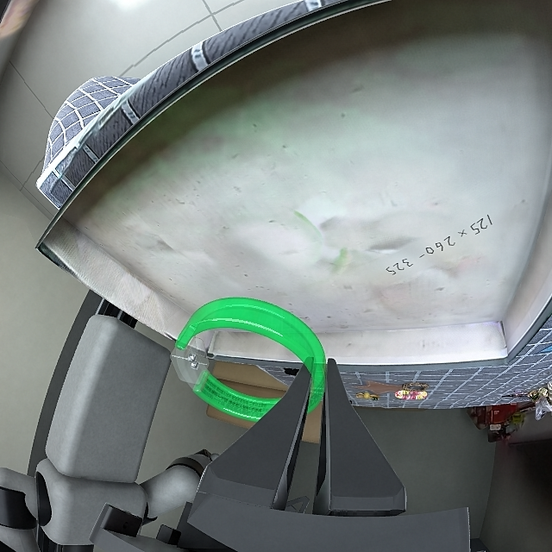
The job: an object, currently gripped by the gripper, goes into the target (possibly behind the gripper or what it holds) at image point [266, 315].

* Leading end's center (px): (253, 359)
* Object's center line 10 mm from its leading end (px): (247, 375)
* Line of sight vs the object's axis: 52°
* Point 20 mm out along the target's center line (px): (257, 351)
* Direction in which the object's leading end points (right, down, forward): [0.18, -0.52, 0.83]
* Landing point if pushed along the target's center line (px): (264, 316)
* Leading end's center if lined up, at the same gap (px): (255, 359)

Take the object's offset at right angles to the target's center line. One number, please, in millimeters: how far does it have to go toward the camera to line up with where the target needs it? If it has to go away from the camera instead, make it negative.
+2 mm

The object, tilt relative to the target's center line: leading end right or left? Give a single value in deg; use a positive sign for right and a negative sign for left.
3

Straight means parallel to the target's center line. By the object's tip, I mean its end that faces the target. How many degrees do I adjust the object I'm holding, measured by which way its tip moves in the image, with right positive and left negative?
-3°

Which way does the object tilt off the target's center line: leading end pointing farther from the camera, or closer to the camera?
Farther
